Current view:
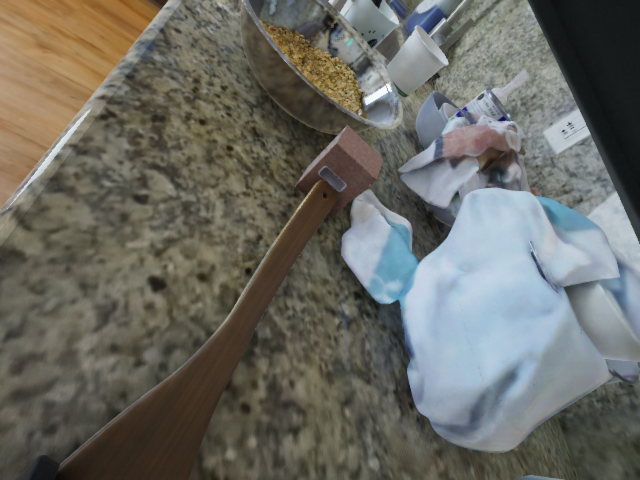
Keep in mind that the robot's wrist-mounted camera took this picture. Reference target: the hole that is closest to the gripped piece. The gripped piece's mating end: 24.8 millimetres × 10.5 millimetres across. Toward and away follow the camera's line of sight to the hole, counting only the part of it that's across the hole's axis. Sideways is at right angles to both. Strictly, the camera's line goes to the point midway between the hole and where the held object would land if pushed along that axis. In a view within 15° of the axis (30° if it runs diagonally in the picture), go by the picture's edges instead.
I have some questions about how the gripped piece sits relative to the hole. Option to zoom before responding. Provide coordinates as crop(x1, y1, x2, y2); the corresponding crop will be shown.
crop(270, 150, 380, 260)
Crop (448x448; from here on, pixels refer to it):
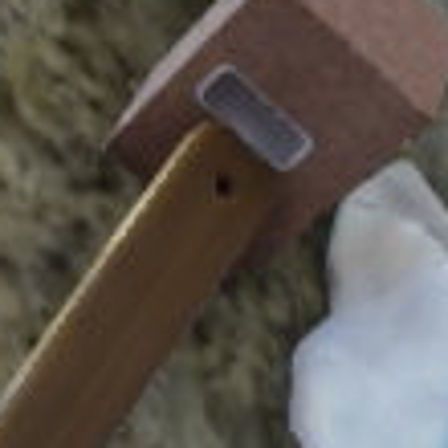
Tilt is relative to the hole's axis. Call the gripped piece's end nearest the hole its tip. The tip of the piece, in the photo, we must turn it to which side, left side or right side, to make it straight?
left
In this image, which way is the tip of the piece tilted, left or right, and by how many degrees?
Right, 4 degrees
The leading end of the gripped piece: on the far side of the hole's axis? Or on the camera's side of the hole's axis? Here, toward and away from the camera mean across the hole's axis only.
far side
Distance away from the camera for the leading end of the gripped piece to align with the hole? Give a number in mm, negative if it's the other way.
-10
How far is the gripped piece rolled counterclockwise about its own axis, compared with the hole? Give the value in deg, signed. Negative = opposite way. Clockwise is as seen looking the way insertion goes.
-8
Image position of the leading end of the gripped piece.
[238, 155]
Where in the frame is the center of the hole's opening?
[253, 119]
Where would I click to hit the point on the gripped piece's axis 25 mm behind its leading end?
[201, 210]
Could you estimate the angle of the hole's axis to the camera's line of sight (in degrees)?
33
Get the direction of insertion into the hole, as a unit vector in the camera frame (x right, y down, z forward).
[0.28, -0.62, 0.73]
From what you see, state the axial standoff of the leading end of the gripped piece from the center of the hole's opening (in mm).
2
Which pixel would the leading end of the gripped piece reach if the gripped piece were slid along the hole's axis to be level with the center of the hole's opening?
[240, 151]
